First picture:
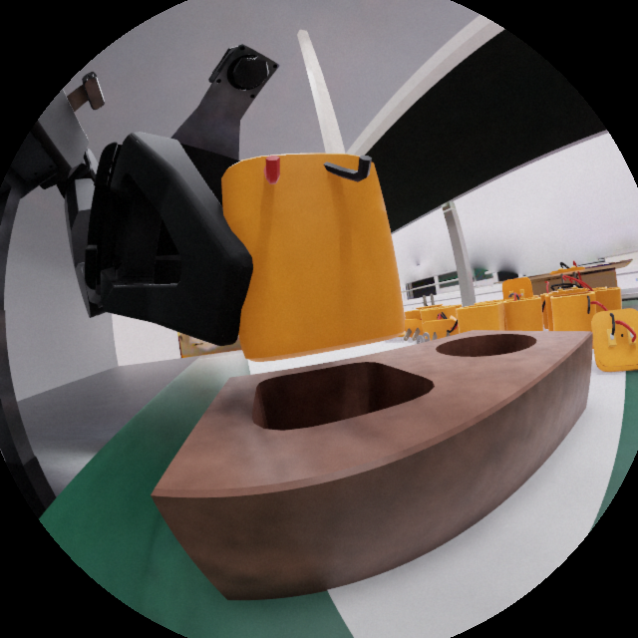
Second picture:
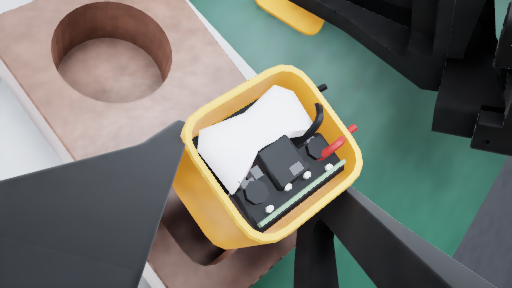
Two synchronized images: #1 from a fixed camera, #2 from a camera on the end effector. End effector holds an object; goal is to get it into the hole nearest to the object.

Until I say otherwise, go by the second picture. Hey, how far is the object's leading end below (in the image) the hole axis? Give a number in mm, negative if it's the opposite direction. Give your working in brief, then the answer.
Leading end at (235, 182), hole at (217, 188)
Gap along the axis ≈ 9.6 mm
Pushed straight in, it lands at (226, 190)
Its miss has a component of 1.2 px toward the bottom of the picture
Scale that way ≈ 3.27 px/mm
Offset = 1.2 / 3.27 = 0.4 mm
Final answer: 0.4
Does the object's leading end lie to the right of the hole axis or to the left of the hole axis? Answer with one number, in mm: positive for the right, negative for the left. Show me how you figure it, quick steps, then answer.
Leading end at (235, 182), hole at (217, 188)
Gap along the axis ≈ 9.6 mm
Pushed straight in, it lands at (226, 190)
Its miss has a component of 9.6 px to the right
Scale that way ≈ 3.26 px/mm
Offset = 9.6 / 3.26 = 2.9 mm
Final answer: 2.9
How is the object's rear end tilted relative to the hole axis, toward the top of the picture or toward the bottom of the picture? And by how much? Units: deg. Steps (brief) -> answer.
Leading end at (235, 182)
30 mm back along its center line: (272, 152)
If it were straight, that would be at (275, 147)
The difference has a component of 4.8 px toward the bottom of the picture
At about 4.31 px/mm, that's 4.8 / 4.31 = 1.1 mm
Its rear end leans asin(1.1 / 30) = 2° that way, so its leading end points toward the top of the picture
Final answer: 2° down
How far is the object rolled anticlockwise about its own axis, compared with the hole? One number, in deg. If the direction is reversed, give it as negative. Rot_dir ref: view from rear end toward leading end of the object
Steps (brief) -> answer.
Across its leading end, its midline runs from (206, 139) to (265, 224)
Matched to the hole, that would run from (205, 140) to (266, 224)
So it's rolled about 2° clockwise
Final answer: -2
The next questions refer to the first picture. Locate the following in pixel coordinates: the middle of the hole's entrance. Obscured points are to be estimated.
(332, 385)
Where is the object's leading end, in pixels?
(319, 346)
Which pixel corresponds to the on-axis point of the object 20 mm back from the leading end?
(304, 254)
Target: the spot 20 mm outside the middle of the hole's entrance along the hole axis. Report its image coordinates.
(320, 296)
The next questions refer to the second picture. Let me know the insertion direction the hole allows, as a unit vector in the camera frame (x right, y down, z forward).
[-0.33, 0.33, 0.89]
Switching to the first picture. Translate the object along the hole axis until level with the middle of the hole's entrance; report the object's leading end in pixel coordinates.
(325, 389)
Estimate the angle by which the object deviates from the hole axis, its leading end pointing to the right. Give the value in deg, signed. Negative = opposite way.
1
